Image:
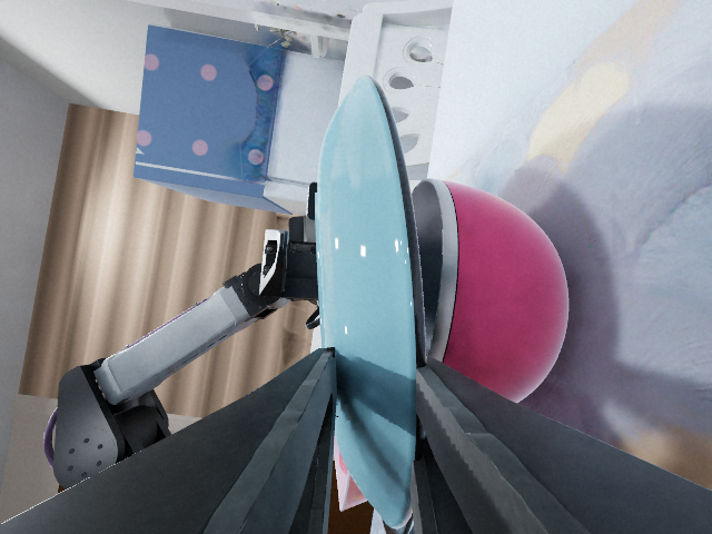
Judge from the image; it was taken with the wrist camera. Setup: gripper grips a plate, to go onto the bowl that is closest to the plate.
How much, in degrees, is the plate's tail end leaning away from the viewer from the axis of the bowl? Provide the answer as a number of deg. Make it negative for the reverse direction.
-4
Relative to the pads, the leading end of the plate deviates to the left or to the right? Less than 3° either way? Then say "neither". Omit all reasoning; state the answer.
right
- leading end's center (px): (362, 288)
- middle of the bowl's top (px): (400, 292)
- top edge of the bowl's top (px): (415, 185)
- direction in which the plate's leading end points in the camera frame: [0.99, -0.05, 0.12]
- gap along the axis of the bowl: 22.3 mm
